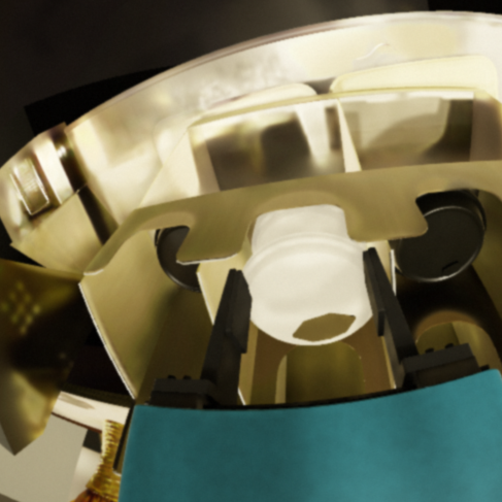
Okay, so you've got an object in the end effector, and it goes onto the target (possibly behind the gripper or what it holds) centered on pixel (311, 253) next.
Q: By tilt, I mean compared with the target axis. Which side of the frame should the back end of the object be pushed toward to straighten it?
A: Left
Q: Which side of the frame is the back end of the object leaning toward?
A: Right
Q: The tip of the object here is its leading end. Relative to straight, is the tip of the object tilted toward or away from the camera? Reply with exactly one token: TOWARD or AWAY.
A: AWAY
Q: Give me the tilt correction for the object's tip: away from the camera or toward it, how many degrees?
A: Toward the camera, 4.5°
